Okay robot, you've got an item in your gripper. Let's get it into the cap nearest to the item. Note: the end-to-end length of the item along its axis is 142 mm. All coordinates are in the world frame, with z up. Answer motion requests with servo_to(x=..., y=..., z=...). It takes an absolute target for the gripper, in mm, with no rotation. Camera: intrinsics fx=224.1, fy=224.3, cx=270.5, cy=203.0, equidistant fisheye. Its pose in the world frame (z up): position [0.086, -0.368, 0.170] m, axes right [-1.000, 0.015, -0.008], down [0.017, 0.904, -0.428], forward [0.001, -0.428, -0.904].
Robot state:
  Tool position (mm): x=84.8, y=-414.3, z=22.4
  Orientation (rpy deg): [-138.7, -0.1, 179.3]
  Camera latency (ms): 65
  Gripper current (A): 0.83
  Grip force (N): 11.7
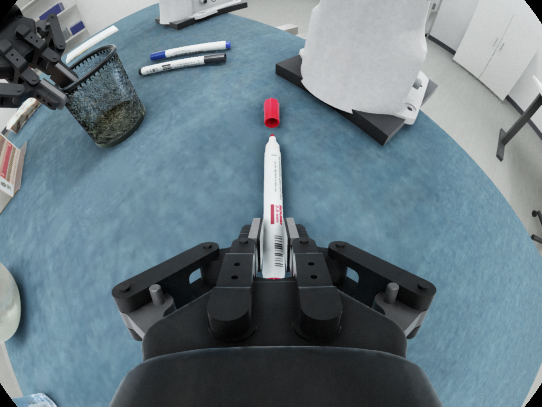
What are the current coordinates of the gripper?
x=84.8, y=-414.3, z=22.4
